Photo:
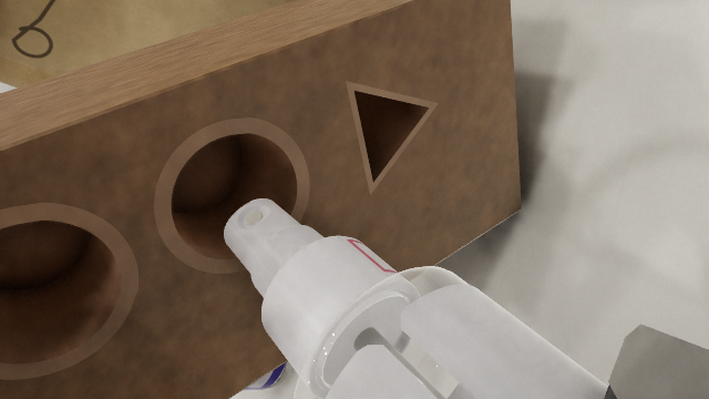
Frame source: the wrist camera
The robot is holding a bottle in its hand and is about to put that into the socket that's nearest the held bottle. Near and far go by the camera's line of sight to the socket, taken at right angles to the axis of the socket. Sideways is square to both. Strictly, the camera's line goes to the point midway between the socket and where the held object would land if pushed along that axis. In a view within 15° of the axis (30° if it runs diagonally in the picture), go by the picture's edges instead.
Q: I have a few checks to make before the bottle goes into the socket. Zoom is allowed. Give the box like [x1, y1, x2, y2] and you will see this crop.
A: [20, 9, 410, 399]
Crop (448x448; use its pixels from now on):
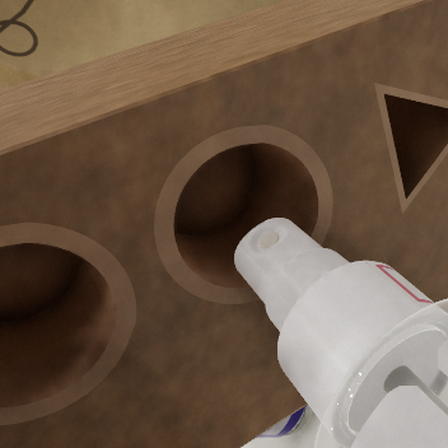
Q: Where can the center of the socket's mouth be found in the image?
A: (251, 217)
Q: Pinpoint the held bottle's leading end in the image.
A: (265, 246)
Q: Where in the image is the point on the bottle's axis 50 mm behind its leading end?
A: (423, 406)
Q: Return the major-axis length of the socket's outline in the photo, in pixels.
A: 154 px
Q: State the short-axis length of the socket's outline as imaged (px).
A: 134 px
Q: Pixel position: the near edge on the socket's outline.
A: (194, 171)
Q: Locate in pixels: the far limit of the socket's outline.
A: (299, 257)
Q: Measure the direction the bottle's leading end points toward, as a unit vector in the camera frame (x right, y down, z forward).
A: [-0.61, -0.46, 0.64]
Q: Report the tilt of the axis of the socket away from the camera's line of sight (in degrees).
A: 29.4 degrees
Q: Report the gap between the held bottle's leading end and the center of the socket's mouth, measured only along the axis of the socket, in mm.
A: 4.3 mm
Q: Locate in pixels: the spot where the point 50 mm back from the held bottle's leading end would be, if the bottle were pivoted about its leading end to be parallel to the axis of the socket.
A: (409, 366)
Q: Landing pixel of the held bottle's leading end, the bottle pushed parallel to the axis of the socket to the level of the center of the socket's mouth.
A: (257, 239)
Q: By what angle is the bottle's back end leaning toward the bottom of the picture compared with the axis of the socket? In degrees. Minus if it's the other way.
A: 4.0
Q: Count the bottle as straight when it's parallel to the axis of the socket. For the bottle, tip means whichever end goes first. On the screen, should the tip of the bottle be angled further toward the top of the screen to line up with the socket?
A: No
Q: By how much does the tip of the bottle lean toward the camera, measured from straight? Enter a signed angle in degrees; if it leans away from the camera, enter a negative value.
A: 11.0°
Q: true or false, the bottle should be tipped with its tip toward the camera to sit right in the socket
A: false
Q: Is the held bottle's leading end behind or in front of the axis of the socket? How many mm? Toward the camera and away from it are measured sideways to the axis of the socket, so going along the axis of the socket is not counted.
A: Behind, 4.5 mm
